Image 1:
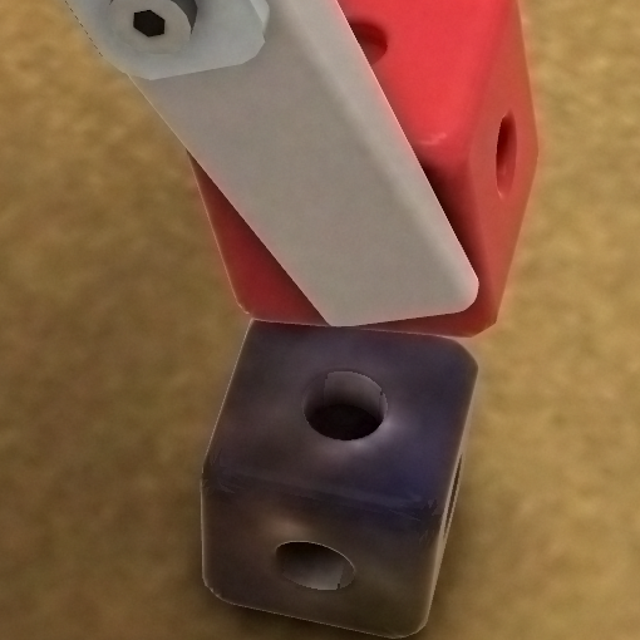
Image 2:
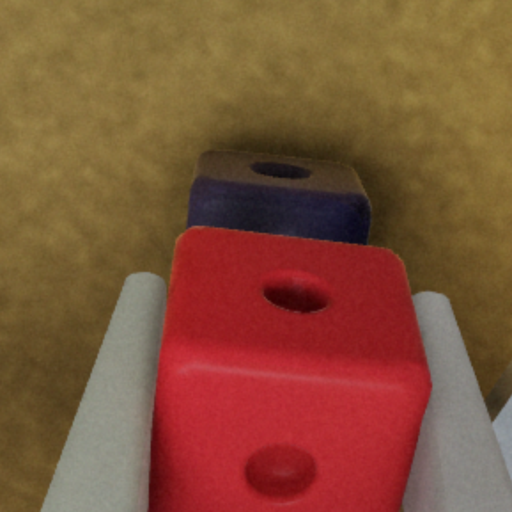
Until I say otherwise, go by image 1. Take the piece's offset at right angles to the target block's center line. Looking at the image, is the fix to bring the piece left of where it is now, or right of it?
The fix is to bring it left.
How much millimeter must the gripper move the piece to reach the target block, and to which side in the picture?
5 mm to the left
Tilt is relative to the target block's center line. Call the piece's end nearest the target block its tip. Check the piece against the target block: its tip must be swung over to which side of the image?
Left
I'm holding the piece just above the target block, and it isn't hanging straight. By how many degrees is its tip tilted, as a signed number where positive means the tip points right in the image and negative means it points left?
12°
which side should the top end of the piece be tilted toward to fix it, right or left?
right
